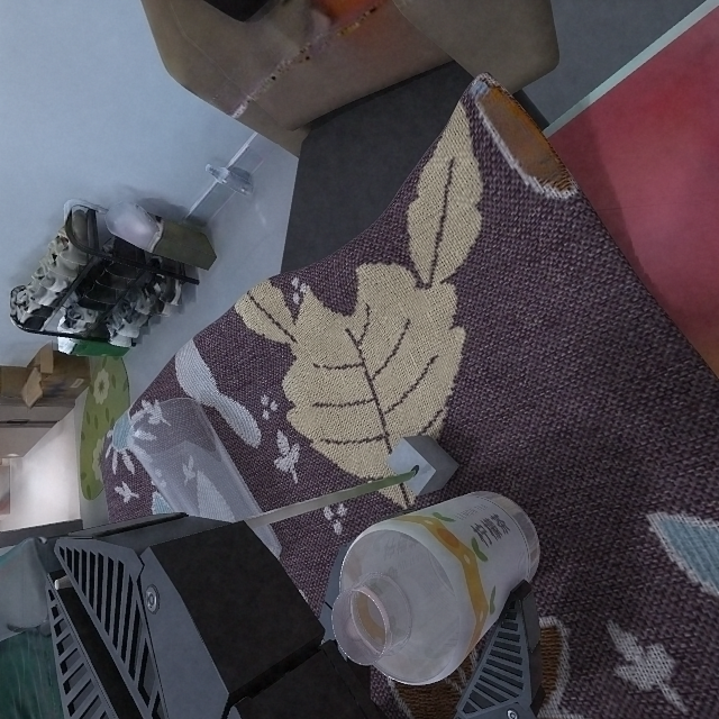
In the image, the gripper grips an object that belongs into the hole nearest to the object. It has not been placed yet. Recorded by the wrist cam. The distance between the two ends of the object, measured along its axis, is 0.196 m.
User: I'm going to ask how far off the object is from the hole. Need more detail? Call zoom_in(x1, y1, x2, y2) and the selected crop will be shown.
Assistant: zoom_in(360, 420, 480, 540)
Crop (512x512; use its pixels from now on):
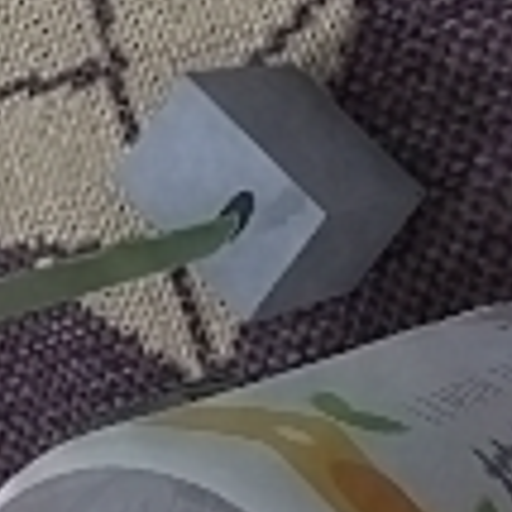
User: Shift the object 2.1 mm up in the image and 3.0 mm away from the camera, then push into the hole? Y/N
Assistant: No. Swing the object's back end 2 degrees up in the image, pivoting on its leading end. Then make that move, and slide it straight in.
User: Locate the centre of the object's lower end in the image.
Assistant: (223, 235)
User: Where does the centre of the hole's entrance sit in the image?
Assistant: (233, 218)
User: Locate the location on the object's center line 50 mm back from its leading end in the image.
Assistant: (38, 292)
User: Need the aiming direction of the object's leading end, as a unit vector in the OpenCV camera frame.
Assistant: [0.58, 0.08, 0.81]
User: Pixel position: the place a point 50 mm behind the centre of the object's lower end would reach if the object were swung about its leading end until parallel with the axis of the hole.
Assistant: (33, 278)
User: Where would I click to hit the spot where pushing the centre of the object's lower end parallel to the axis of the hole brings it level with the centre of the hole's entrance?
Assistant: (252, 228)
